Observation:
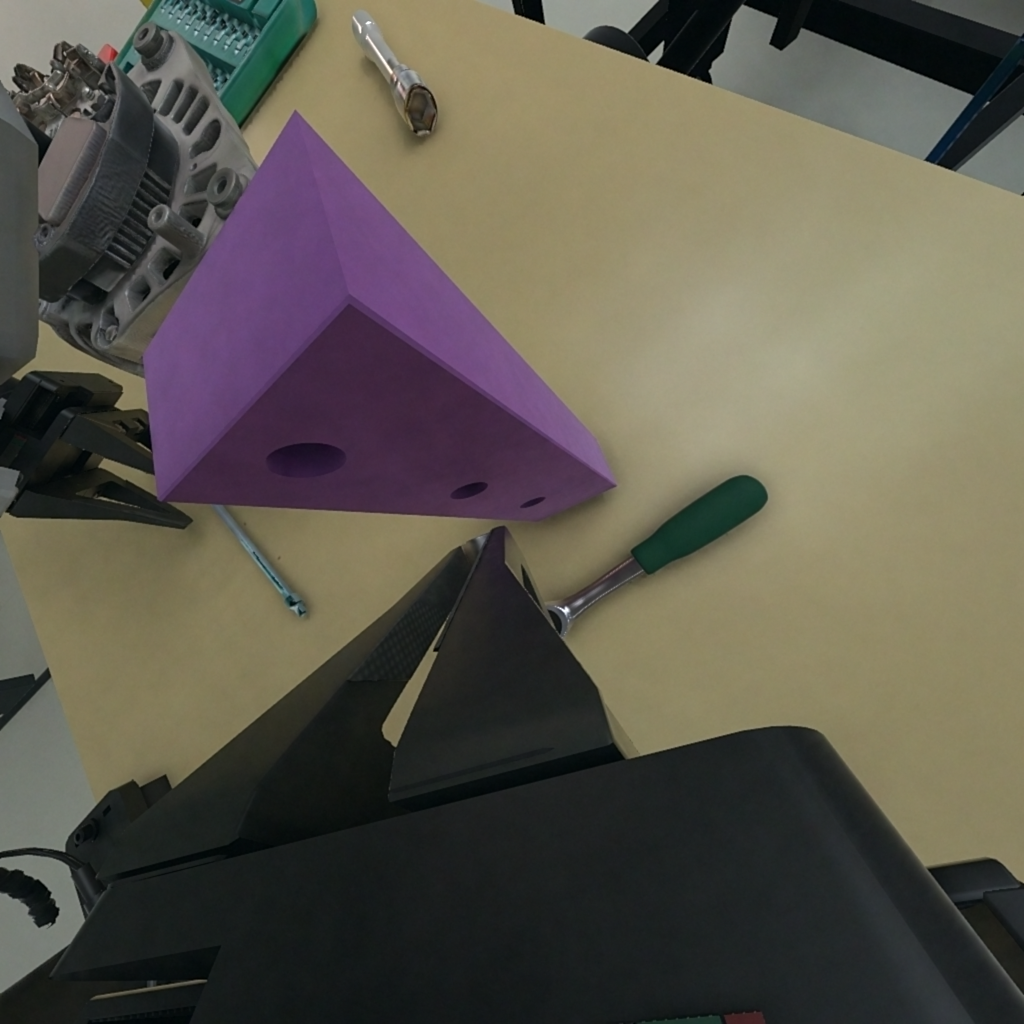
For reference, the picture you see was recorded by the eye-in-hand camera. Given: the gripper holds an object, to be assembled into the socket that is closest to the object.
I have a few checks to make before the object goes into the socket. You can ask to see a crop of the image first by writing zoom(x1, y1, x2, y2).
zoom(420, 480, 530, 590)
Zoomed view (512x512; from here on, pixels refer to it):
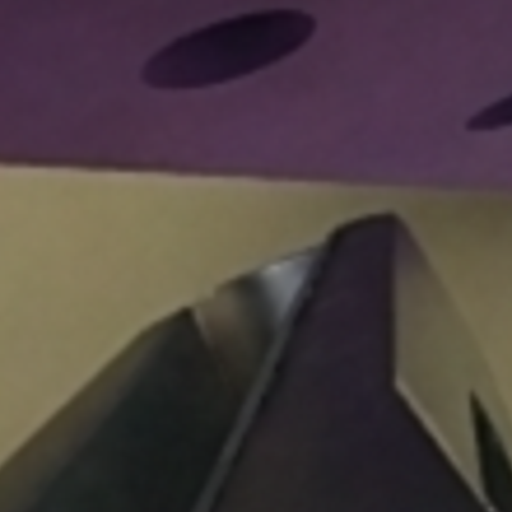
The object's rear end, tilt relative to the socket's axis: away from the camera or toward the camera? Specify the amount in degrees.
away, 8°
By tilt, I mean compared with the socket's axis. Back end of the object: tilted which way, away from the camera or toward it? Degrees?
Away from the camera, 8°
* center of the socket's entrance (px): (229, 51)
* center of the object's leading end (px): (268, 267)
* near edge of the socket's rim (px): (220, 21)
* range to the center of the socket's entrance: 11.0 cm
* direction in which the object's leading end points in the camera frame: [-0.38, -0.92, 0.07]
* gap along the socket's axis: 15.9 mm
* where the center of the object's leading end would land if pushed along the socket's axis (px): (198, 59)
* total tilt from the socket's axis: 9°
